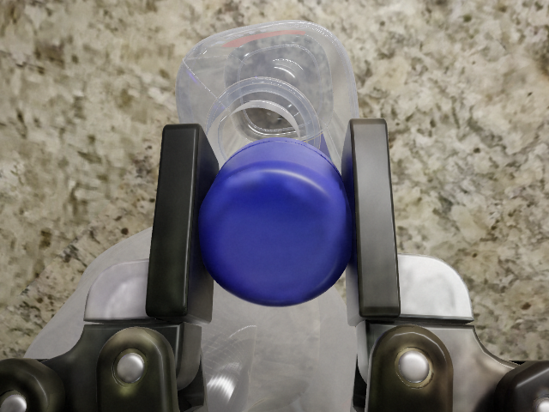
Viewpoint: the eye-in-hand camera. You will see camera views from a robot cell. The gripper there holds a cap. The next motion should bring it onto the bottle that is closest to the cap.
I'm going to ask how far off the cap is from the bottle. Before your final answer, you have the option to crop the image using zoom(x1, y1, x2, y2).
zoom(80, 40, 420, 380)
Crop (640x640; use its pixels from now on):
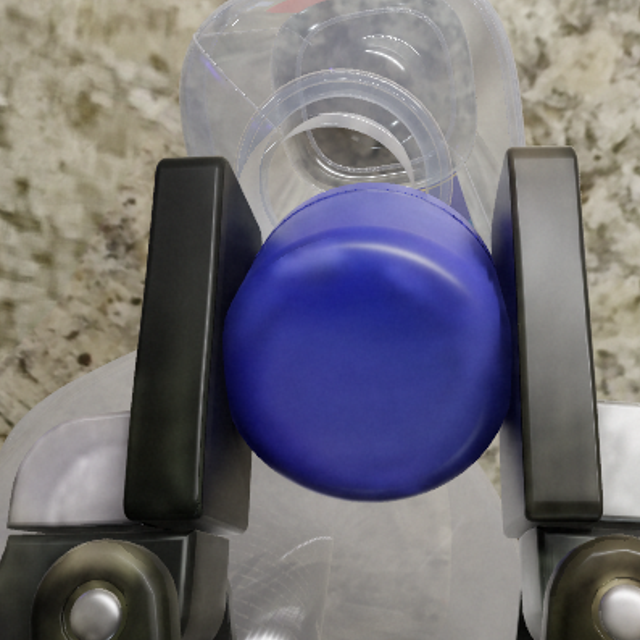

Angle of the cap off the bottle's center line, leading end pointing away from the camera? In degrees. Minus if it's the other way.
-1

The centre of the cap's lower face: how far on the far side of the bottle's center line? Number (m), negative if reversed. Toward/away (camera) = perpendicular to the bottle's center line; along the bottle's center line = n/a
+0.0086

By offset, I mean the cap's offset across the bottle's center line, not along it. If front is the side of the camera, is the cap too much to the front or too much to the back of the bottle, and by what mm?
Too much to the back, 8.6 mm.
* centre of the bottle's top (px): (332, 211)
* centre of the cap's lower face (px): (374, 306)
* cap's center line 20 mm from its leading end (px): (365, 376)
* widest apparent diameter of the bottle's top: 198 px
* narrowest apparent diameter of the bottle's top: 191 px
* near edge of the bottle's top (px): (351, 112)
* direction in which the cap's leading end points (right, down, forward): [0.06, -0.35, 0.93]
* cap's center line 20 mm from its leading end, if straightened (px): (367, 373)
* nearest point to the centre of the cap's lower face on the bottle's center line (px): (326, 227)
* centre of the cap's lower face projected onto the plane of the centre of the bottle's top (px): (376, 286)
